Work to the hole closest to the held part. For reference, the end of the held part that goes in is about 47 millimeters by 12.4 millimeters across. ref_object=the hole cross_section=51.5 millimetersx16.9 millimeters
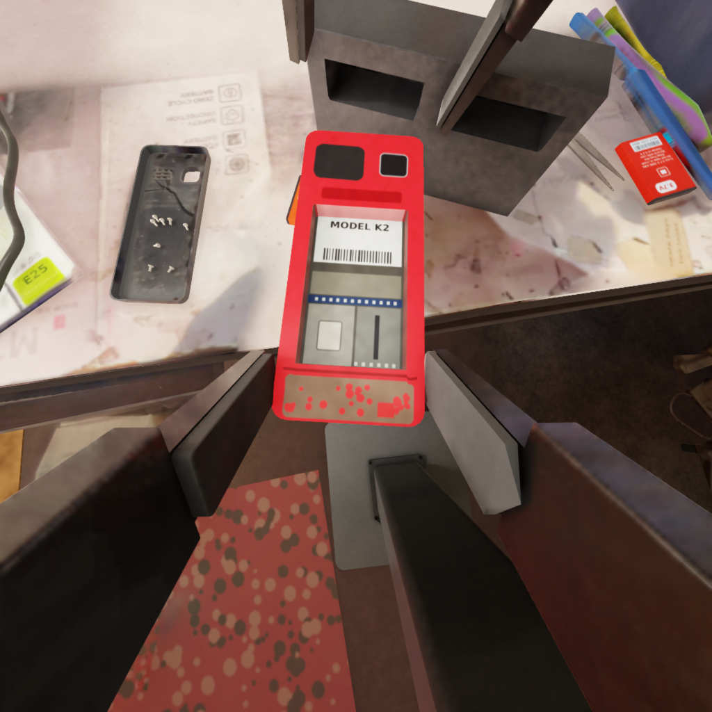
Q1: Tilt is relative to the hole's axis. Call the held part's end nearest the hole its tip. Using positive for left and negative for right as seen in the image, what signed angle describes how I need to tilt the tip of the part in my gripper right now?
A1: -12°

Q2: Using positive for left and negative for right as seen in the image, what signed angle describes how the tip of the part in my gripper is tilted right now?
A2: 12°

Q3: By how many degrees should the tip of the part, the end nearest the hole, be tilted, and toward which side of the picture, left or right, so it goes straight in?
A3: 12° to the right

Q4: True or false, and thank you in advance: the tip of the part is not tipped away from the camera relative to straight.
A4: False

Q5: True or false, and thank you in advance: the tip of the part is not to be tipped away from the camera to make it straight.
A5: True

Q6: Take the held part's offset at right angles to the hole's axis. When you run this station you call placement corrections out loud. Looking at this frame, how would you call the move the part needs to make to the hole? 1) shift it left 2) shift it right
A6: 1

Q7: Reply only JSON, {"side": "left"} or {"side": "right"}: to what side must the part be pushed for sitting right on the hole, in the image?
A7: {"side": "left"}

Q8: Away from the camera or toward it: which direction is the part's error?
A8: Toward the camera.

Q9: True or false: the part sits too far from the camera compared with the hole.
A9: False

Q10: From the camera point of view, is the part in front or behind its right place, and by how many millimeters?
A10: In front, 18 mm
